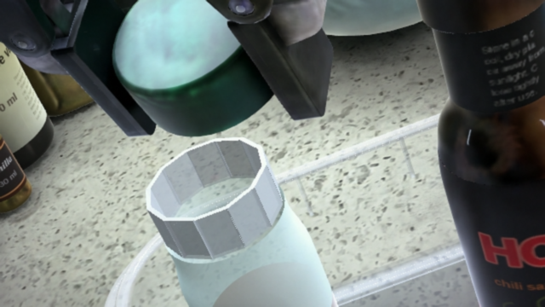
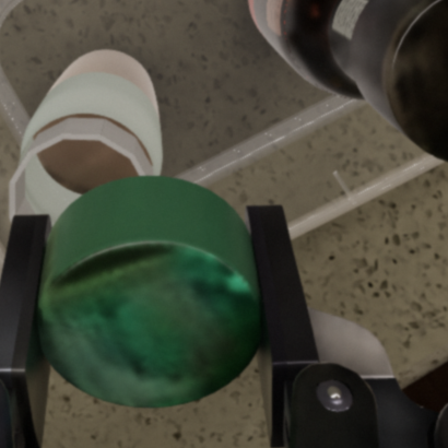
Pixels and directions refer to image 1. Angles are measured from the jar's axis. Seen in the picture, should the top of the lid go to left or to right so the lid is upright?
right
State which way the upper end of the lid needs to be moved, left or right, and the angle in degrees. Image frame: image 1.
Right, 10 degrees
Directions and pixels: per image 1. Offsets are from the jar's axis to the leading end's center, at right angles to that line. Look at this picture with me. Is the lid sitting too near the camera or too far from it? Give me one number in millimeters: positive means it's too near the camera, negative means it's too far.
+8 mm
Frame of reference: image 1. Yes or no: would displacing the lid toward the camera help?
No
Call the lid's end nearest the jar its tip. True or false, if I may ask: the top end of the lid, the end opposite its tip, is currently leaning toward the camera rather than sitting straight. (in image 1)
True
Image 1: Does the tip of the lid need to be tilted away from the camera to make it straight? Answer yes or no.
no
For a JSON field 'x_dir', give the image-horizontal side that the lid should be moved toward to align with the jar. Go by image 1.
left
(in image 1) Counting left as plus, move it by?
15 mm
